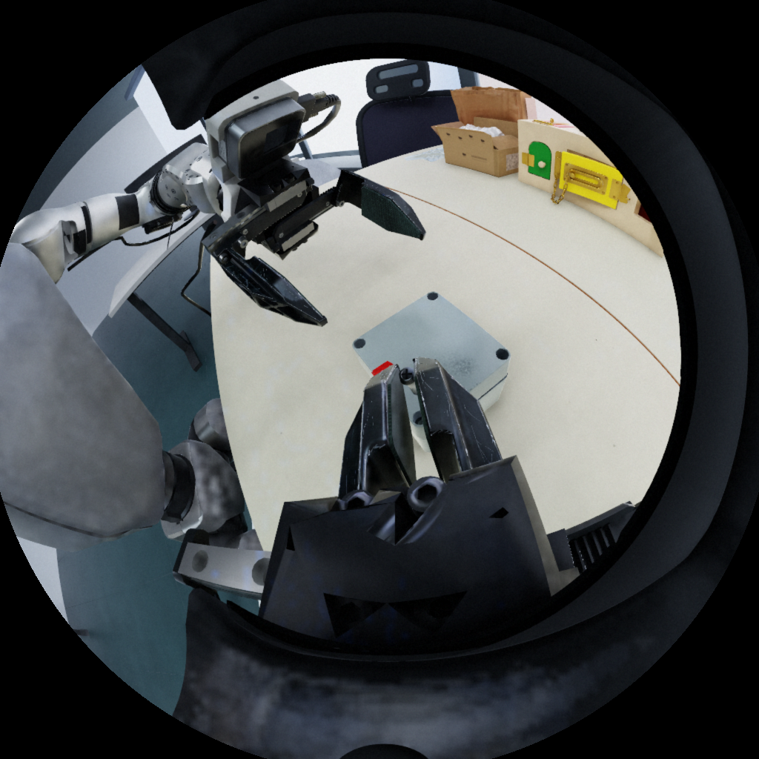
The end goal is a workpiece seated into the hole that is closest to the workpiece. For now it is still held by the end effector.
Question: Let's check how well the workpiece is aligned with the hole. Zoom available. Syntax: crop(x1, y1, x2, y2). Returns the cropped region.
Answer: crop(370, 360, 490, 480)
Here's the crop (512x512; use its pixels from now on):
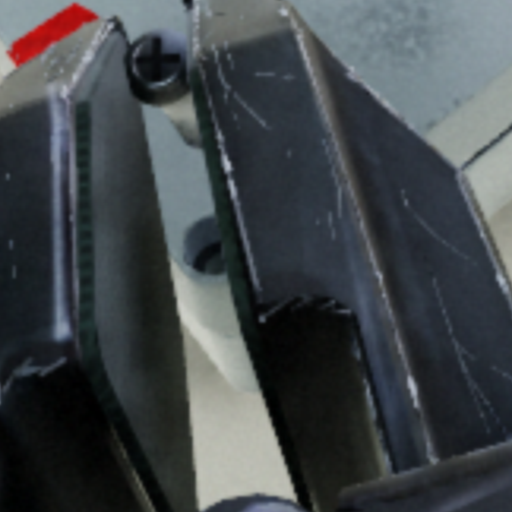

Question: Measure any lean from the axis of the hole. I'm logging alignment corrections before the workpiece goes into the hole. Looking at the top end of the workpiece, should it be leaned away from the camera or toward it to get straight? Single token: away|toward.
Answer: away

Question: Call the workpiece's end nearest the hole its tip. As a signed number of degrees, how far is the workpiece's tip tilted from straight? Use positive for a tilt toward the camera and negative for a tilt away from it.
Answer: -9°

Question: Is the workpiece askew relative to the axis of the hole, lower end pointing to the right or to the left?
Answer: Right

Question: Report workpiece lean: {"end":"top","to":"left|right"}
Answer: {"end":"top","to":"left"}

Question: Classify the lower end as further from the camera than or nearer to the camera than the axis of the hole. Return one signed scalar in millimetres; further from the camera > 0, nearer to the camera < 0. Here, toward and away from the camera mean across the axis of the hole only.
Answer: 2.3

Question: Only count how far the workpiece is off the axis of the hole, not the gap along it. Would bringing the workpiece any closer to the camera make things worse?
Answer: No
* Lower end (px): [202, 133]
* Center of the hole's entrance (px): [214, 243]
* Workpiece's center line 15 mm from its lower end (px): [176, 90]
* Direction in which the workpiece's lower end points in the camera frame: [0.30, 0.32, 0.90]
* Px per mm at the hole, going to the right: 7.9
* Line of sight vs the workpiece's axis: 19 deg
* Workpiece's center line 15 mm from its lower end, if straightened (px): [184, 64]
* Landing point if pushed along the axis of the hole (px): [225, 223]
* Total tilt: 11 deg
